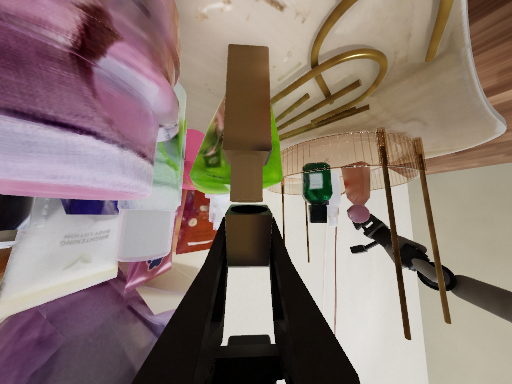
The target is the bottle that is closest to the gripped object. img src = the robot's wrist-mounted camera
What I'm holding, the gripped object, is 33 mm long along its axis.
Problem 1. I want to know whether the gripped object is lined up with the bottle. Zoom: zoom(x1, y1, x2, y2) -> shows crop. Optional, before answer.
zoom(210, 170, 320, 280)
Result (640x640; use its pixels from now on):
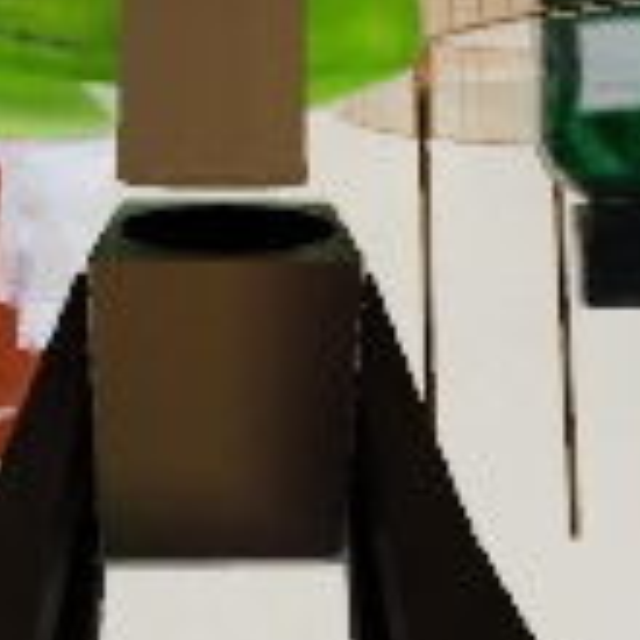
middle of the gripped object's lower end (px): (227, 225)
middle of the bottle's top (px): (214, 182)
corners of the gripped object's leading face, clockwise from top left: (121, 198), (331, 200), (368, 262), (83, 260)
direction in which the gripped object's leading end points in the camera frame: [0.02, -0.99, -0.11]
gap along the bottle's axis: 5.2 mm
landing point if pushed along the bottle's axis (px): (227, 180)
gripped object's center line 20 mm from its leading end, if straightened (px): (225, 407)

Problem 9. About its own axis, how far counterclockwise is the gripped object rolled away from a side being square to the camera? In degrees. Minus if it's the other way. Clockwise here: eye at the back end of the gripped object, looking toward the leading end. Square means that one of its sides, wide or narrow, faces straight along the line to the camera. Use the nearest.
-0.1

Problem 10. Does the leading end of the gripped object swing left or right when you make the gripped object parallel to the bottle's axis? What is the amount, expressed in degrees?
0.0 deg

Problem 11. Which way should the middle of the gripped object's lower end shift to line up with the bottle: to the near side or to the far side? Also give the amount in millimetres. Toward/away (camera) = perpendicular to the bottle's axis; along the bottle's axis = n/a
Unclear from this view: probably between 4.0 mm to the near side and 26.0 mm to the far side. A closer look or another angle would help.

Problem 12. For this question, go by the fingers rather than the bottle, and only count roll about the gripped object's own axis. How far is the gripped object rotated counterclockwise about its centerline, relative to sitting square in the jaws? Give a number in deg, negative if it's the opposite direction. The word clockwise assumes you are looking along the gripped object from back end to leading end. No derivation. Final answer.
-0.4

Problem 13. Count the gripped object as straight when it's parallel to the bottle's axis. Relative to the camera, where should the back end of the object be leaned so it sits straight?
Toward the camera
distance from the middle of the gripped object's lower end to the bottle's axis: 3.6 mm
